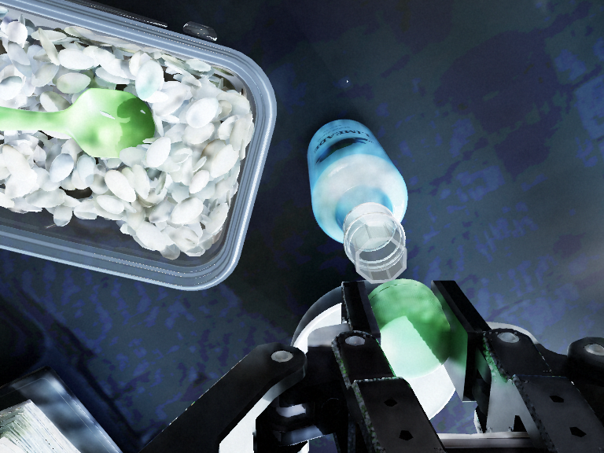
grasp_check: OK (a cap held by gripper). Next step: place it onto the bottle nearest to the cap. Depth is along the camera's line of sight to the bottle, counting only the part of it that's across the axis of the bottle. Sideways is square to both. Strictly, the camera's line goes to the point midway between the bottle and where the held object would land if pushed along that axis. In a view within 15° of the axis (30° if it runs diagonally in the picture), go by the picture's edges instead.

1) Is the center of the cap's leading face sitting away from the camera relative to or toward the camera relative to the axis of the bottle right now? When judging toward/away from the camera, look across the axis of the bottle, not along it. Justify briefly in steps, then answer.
Leading end at (399, 311), bottle at (381, 260)
Gap along the axis ≈ 30.6 mm
Pushed straight on, it lands at (384, 268)
Its miss has a component of 8.4 px away from the camera
Scale that way ≈ 2.31 px/mm
Offset = 8.4 / 2.31 = 3.6 mm
Answer: Away
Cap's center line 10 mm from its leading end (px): (405, 329)
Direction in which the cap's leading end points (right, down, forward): [-0.01, -0.40, 0.91]
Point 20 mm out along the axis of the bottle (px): (390, 286)
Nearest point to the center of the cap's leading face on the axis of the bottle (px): (396, 302)
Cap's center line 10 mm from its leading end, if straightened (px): (406, 329)
